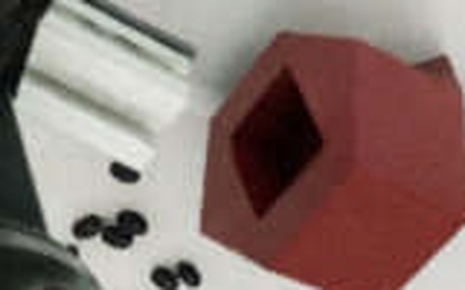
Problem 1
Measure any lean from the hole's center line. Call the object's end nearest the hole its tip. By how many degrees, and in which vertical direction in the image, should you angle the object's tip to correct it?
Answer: 4° up
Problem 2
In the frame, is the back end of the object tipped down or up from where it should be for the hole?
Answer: up
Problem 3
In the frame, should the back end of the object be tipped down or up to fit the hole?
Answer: down
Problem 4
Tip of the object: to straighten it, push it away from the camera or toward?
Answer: Away
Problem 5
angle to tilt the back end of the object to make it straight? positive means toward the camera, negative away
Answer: +17°
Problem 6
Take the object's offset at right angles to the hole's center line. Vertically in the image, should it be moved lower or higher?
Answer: Higher
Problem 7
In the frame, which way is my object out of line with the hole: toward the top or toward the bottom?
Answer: bottom
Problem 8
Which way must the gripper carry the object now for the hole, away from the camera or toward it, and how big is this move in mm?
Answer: Toward the camera, 2.5 mm.
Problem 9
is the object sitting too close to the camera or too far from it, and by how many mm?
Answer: too far from the camera, 2.5 mm
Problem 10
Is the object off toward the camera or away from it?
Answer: away
